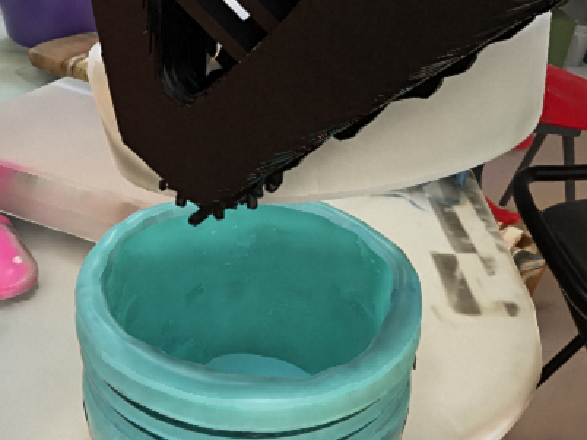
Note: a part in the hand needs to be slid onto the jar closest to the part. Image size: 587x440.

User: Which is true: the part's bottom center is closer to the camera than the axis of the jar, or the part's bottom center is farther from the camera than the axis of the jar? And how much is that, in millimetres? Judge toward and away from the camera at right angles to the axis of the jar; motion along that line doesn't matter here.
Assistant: 1.2 mm farther

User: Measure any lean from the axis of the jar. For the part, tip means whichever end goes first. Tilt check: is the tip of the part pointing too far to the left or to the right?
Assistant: right

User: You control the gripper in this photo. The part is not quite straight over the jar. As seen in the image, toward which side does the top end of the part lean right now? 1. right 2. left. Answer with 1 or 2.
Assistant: 2

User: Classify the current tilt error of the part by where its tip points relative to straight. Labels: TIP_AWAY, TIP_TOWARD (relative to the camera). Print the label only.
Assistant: TIP_TOWARD

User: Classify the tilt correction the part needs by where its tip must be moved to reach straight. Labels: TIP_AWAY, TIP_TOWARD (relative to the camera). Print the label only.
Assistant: TIP_AWAY

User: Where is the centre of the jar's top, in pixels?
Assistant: (255,270)

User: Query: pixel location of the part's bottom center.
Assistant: (321,121)

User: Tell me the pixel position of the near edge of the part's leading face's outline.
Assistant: (320,202)

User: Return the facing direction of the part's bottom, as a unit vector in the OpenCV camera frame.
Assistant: [0.11, 0.82, 0.56]

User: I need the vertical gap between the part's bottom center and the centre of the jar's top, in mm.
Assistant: 30.1

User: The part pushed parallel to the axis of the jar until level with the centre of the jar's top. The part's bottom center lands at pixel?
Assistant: (306,270)
